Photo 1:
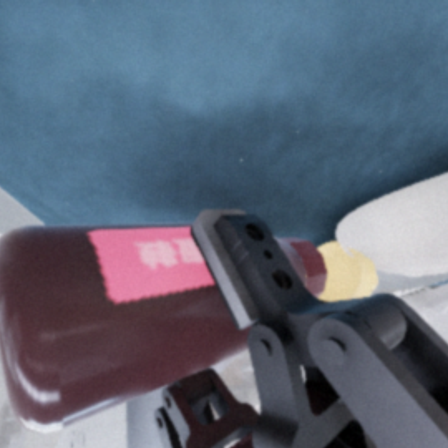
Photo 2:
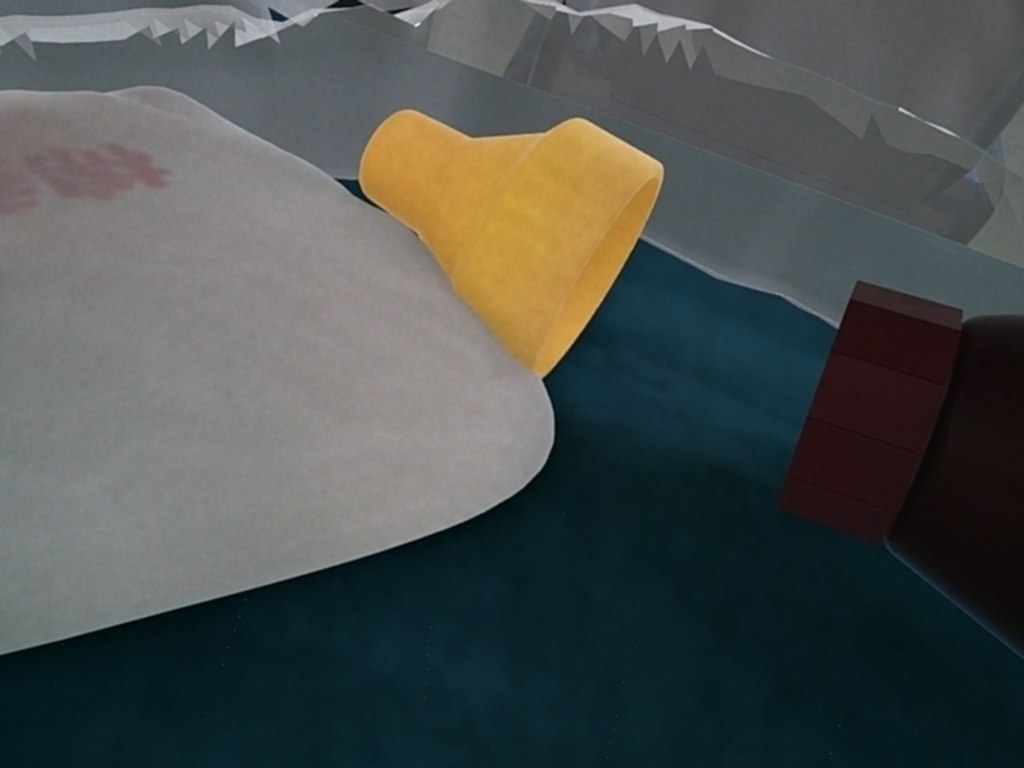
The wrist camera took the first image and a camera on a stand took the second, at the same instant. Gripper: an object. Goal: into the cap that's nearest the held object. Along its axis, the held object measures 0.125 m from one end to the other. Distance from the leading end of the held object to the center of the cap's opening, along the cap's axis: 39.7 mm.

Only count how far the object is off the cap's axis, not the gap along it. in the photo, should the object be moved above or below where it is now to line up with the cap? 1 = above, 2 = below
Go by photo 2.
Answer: 2
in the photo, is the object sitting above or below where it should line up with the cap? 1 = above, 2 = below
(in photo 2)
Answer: 1
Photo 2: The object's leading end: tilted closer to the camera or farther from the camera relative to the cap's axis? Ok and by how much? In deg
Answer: 7° farther
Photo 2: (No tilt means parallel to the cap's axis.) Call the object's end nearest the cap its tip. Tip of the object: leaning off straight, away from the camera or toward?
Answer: Away
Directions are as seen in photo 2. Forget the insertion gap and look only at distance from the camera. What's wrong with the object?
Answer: Too close to the camera.
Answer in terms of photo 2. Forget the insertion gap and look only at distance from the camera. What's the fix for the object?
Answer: Move it away from the camera.
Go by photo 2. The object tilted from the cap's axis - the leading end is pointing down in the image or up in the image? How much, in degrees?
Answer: 13° down
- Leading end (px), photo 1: (296,271)
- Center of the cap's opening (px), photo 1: (329,273)
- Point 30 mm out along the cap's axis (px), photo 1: (298,268)
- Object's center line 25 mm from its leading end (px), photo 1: (264,278)
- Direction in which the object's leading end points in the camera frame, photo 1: [0.78, -0.12, 0.62]
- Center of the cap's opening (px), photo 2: (598,278)
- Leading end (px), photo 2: (816,396)
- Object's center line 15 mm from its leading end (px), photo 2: (915,429)
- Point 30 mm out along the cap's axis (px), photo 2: (752,371)
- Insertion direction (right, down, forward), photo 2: [-0.83, -0.53, 0.16]
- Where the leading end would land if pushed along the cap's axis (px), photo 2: (597,265)
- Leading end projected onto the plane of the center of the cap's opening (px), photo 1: (340,279)
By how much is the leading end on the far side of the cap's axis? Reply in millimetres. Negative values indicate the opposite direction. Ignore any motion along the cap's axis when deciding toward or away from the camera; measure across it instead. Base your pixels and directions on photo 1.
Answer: -8.3
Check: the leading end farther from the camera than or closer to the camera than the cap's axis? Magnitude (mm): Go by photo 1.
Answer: 8.3 mm closer
